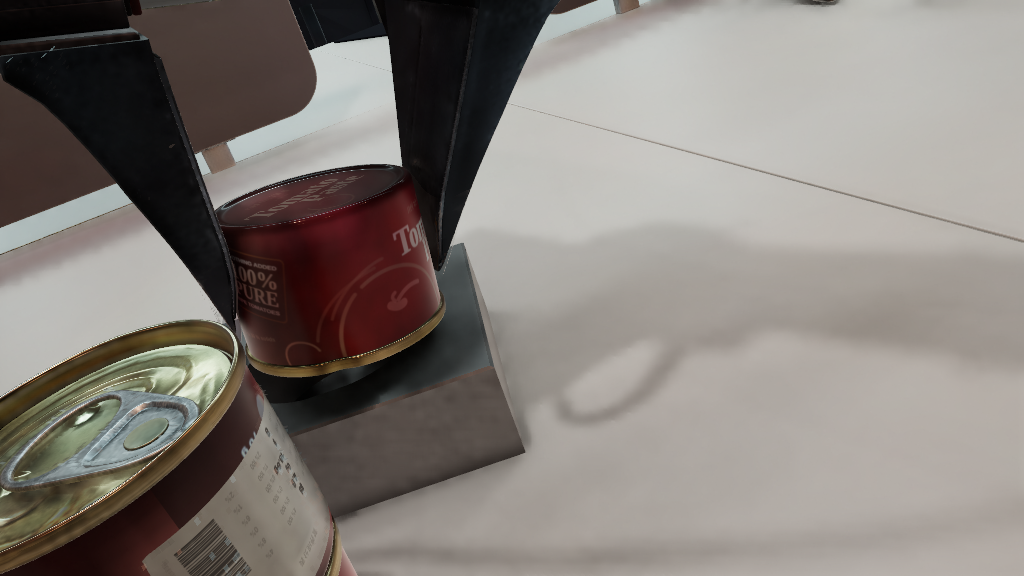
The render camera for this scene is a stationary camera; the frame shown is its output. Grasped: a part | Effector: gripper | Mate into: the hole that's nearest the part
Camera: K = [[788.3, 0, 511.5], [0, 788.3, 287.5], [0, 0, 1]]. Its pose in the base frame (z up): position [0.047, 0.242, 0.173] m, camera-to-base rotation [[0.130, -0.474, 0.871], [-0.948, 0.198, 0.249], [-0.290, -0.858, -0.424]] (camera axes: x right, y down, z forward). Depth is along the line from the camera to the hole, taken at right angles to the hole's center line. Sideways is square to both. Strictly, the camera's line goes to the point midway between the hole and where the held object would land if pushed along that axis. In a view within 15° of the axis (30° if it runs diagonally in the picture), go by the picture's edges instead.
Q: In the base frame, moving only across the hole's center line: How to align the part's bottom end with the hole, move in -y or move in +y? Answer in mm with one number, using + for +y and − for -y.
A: 12.5
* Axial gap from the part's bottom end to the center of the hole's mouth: 9.2 mm
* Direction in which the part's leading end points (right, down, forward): [0.18, 0.91, 0.37]
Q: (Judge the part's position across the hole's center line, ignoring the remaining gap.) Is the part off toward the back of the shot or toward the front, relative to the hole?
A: Toward the front
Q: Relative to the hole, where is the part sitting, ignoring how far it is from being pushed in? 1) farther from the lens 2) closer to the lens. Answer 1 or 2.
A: 2
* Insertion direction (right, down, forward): [0.29, 0.86, 0.42]
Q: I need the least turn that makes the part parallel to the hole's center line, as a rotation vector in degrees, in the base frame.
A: [-6, -5, 0]
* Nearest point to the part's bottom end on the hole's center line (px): (320, 318)
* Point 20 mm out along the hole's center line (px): (305, 286)
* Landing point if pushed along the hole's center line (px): (361, 355)
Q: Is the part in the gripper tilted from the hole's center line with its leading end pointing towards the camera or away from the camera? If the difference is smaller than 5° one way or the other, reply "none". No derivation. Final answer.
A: none
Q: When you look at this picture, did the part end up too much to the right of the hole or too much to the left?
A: right
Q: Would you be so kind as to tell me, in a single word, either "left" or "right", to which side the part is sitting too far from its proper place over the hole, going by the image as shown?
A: right
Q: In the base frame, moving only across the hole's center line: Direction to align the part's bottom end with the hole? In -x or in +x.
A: +x
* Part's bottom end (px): (348, 328)
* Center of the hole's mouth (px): (332, 344)
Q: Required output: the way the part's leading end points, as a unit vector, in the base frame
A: [-0.08, 0.10, -0.99]
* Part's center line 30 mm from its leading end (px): (318, 224)
